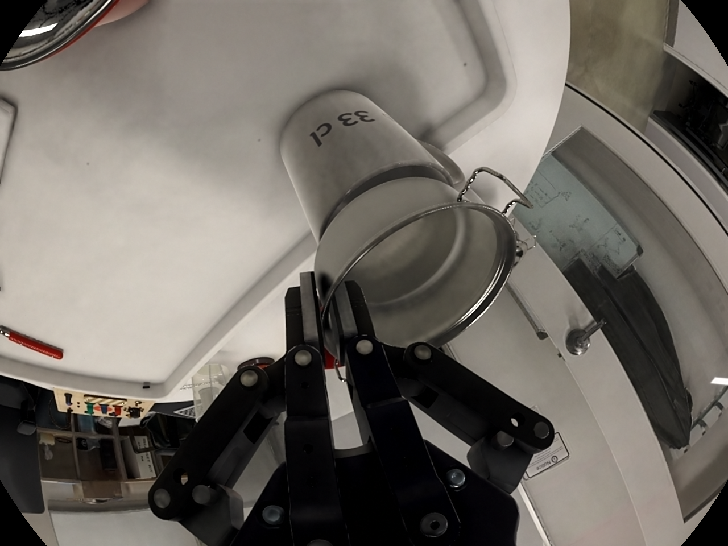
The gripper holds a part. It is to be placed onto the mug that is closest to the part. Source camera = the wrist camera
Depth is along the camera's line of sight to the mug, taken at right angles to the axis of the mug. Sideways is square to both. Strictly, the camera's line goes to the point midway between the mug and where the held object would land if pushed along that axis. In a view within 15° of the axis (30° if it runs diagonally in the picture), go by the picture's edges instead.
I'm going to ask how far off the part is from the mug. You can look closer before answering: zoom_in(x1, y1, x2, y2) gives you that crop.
zoom_in(240, 100, 490, 350)
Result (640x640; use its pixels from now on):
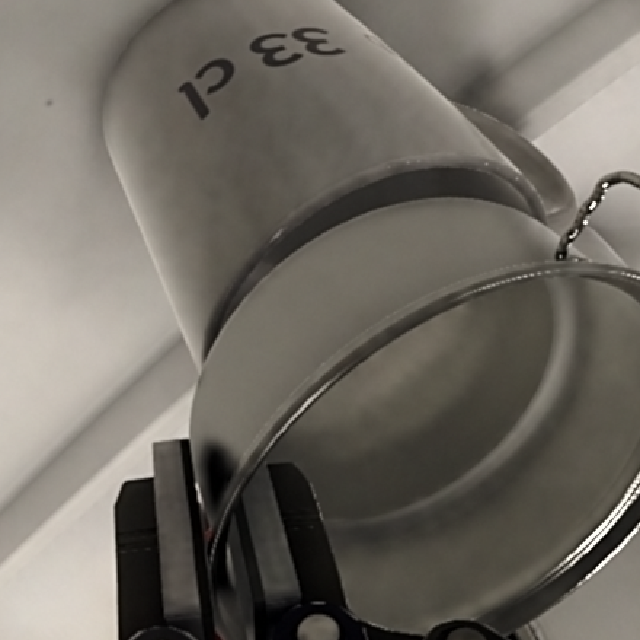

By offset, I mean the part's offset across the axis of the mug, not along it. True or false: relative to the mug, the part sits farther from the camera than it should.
True

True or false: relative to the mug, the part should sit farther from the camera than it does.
False

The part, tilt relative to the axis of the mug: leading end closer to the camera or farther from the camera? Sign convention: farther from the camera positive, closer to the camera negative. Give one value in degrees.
+11.6

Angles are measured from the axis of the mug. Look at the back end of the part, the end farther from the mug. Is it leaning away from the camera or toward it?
Toward it

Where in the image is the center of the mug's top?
(389,321)

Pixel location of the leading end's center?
(396,388)

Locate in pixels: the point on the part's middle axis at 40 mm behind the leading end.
(492,528)

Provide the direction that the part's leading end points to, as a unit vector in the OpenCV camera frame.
[-0.35, -0.65, 0.68]

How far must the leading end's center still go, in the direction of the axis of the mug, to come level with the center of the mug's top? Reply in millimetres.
11 mm

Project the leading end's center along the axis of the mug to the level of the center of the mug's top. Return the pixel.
(372,349)
